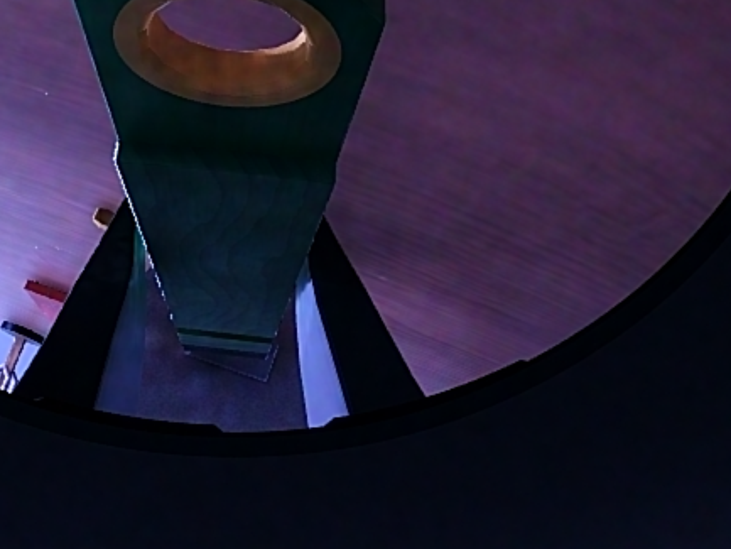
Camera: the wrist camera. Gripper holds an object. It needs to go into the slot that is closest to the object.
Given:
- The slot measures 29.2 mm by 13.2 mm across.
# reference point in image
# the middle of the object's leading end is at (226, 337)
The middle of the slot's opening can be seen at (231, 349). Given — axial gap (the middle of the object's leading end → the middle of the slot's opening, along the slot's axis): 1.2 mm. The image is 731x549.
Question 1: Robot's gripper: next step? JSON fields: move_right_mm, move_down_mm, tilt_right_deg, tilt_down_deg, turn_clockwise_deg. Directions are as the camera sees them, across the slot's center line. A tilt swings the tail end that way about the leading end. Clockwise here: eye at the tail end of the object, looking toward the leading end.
{"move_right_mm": 1.6, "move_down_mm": 3.8, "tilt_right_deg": 0, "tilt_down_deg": -3, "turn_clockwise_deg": 13}
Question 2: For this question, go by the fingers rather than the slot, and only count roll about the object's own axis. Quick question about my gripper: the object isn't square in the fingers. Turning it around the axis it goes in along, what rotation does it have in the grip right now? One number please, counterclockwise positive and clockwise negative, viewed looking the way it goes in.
-6°
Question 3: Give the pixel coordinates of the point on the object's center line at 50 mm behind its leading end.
(227, 303)
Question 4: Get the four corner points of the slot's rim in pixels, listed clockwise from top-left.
(197, 317), (278, 345), (266, 382), (183, 353)
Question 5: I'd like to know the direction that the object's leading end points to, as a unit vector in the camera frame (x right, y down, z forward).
[0.03, 0.19, 0.98]
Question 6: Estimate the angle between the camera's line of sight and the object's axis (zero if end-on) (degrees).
10°
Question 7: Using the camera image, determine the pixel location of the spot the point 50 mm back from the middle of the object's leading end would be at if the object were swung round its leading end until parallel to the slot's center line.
(228, 294)
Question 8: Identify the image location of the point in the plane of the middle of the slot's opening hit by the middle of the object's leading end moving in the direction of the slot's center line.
(226, 338)
